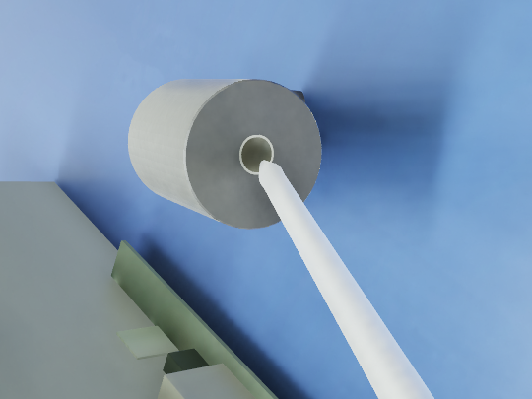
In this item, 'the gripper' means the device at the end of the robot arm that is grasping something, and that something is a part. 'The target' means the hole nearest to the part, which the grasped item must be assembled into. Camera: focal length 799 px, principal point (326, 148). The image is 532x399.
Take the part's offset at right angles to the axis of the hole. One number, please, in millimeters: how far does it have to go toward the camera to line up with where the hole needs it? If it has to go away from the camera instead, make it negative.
+1.3 mm

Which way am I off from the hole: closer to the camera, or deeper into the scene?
Deeper into the scene.

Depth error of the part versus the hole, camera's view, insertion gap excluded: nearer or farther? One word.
farther

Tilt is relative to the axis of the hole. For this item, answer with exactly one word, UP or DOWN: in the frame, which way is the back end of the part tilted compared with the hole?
DOWN

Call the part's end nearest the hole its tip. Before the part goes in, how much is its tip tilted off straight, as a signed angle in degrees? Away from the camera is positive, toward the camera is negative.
+14°

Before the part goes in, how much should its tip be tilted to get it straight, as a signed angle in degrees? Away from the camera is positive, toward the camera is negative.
-14°

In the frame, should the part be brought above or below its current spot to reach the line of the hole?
Above

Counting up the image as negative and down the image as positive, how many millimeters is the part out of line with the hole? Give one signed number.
+1.8 mm
